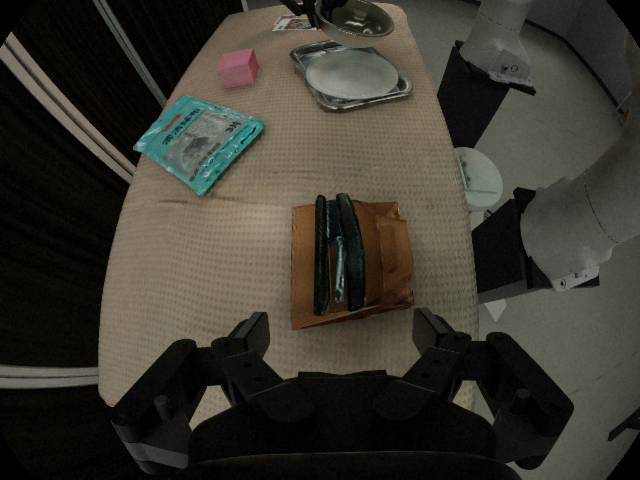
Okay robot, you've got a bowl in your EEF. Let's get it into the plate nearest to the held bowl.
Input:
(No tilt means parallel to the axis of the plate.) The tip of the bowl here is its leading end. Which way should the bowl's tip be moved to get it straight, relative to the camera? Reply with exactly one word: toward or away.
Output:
toward
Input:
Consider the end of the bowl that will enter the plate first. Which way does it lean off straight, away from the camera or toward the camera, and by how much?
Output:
Away from the camera, 10°
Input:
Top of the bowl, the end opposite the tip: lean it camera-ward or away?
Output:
Away
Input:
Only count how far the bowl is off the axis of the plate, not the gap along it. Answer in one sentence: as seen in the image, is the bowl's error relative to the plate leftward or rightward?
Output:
Its error is leftward.
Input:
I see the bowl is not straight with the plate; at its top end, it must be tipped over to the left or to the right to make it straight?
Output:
It must be tipped to the left.
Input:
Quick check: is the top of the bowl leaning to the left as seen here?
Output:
No.
